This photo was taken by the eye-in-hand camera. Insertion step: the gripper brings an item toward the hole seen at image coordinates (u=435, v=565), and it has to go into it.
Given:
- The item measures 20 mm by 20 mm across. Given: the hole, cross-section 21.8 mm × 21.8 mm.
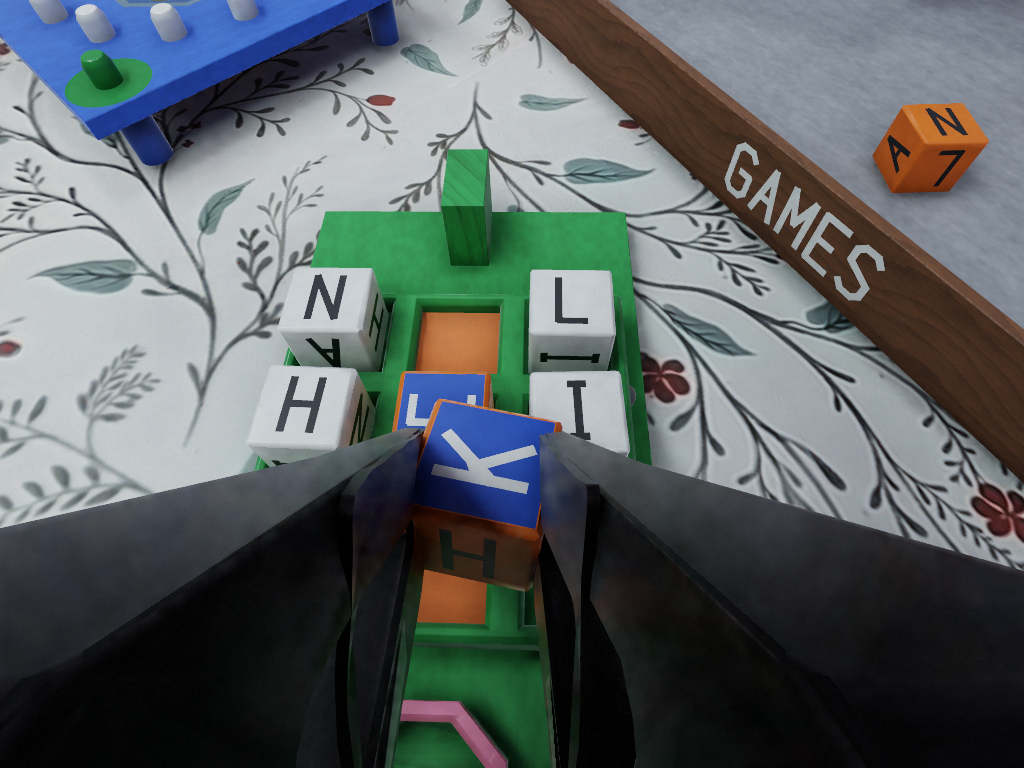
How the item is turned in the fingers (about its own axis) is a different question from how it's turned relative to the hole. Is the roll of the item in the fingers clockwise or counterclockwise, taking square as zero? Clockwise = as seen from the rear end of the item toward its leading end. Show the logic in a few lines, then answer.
Across its leading end, its midline runs from [425, 512] to [541, 536]
Square in the fingers, that would run from [423, 523] to [542, 525]
So it's rolled about 12° clockwise
Answer: Clockwise
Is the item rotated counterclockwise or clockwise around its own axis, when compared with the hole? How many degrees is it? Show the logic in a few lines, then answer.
Across its leading end, its midline runs from [425, 512] to [541, 536]
Matched to the hole, that would run from [423, 521] to [542, 527]
So it's rolled about 10° clockwise
Answer: Clockwise, 10 degrees
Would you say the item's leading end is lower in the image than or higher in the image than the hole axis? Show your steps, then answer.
Leading end at [483, 524], hole at [435, 565]
Gap along the axis ≈ 26.4 mm
Pushed straight in, it lands at [491, 561]
Its miss has a component of 3.8 px toward the top of the picture
Scale that way ≈ 4.91 px/mm
Offset = 3.8 / 4.91 = 0.8 mm
Answer: Higher
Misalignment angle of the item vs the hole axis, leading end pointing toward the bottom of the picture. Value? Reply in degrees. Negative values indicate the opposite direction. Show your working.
Leading end at [483, 524]
20 mm back along its center line: [484, 459]
If it were straight, that would be at [473, 482]
The difference has a component of 23.0 px toward the top of the picture
At about 6.73 px/mm, that's 23.0 / 6.73 = 3.4 mm
Its rear end leans asin(3.4 / 20) = 10° that way, so its leading end points toward the bottom of the picture
Answer: 10
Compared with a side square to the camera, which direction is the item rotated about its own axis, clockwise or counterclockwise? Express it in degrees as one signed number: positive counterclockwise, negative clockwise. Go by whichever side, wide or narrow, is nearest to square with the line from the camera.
-12
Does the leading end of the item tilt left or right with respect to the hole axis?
Left
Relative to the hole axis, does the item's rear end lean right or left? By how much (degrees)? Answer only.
Right, 4 degrees
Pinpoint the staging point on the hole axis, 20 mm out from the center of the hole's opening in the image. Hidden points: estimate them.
[419, 539]
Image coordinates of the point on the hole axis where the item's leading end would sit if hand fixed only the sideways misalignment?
[413, 529]
